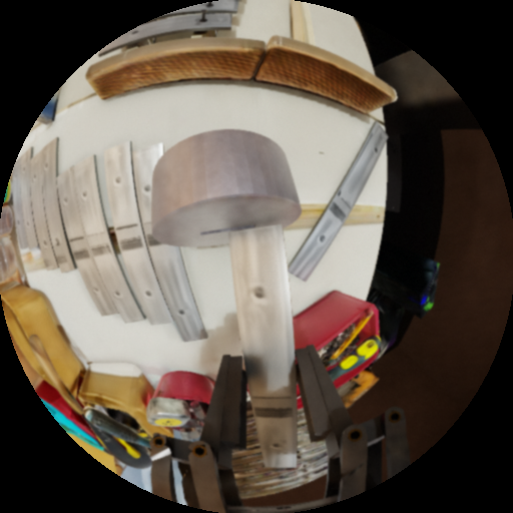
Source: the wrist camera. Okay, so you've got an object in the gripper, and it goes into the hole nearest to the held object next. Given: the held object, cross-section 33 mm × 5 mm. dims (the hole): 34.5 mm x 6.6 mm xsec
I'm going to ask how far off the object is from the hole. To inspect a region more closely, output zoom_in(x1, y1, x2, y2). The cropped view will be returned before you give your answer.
zoom_in(80, 160, 360, 440)
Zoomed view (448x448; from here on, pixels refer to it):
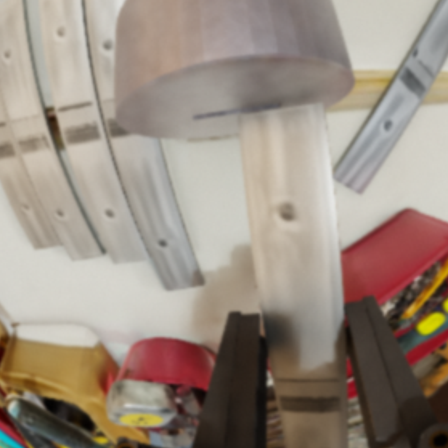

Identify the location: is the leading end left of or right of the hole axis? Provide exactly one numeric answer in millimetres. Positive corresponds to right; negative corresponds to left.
16

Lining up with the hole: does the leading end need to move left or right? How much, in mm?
16 mm left

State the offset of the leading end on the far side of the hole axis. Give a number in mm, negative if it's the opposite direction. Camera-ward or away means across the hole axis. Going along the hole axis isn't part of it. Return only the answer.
-1

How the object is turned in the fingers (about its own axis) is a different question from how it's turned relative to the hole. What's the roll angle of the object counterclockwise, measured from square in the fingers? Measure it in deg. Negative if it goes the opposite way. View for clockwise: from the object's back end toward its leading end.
10

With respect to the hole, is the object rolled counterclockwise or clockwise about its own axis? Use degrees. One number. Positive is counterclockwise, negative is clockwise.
22

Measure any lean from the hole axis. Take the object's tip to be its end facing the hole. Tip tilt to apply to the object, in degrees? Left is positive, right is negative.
+4°
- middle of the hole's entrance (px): [237, 111]
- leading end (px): [280, 110]
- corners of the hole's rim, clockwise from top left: [191, 115], [282, 102], [279, 107], [193, 120]
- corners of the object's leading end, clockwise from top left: [236, 115], [323, 102], [324, 105], [240, 118]
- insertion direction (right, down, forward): [-0.18, -0.98, 0.10]
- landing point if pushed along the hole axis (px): [278, 102]
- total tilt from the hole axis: 4°
